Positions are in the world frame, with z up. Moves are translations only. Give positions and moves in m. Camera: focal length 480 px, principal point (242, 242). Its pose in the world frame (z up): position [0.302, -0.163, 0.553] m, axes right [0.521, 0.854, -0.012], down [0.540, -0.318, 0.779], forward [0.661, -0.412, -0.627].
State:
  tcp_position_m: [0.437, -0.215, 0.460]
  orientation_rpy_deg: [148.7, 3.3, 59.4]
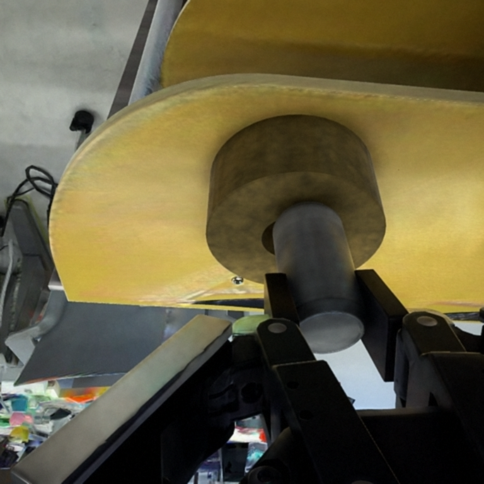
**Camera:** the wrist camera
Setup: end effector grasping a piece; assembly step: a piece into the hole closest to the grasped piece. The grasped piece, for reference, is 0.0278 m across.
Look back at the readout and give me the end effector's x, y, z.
[0.437, -0.215, 0.460]

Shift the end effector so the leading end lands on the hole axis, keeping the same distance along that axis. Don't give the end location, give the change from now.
[0.009, -0.010, 0.000]

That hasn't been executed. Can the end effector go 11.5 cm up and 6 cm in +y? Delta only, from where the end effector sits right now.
[0.000, 0.060, 0.115]
